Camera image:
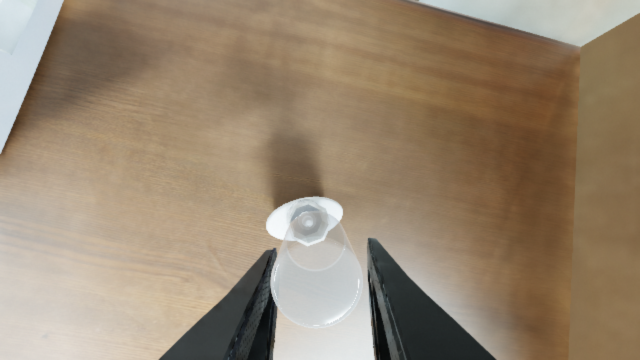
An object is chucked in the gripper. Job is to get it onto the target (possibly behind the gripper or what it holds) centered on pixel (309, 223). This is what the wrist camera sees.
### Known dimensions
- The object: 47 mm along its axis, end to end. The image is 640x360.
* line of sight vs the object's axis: 16°
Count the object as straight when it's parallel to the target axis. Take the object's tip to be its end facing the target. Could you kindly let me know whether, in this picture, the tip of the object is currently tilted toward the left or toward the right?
The tip is tilted toward the right.
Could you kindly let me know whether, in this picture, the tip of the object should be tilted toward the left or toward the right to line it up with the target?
The tip should be tilted toward the left.
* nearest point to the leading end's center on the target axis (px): (311, 225)
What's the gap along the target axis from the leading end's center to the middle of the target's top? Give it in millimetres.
Unclear when looking along the axis: probably 9 to 23 mm. A side view would settle it.
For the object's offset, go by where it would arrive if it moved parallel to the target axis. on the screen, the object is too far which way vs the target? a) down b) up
a
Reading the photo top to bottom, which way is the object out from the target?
Toward the bottom
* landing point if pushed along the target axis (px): (313, 237)
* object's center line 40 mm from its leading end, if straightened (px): (325, 258)
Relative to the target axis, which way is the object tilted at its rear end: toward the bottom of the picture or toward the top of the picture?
down
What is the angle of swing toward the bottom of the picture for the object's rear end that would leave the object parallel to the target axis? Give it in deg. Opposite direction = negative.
-8
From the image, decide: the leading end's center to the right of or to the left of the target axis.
right
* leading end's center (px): (315, 241)
